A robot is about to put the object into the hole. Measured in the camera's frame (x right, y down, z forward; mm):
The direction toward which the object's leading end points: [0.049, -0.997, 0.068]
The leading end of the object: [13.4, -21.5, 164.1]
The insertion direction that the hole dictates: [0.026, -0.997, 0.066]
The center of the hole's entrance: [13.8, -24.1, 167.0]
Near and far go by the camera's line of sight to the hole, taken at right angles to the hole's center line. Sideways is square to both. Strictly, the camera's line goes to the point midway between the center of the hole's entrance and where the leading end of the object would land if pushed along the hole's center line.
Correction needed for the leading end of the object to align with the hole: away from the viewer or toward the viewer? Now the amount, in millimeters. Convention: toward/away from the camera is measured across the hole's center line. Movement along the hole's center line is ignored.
2.7 mm away
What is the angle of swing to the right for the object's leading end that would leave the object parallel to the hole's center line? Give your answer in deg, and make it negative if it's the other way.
-1
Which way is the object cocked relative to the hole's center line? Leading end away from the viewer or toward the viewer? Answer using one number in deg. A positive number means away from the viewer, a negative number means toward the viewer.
0
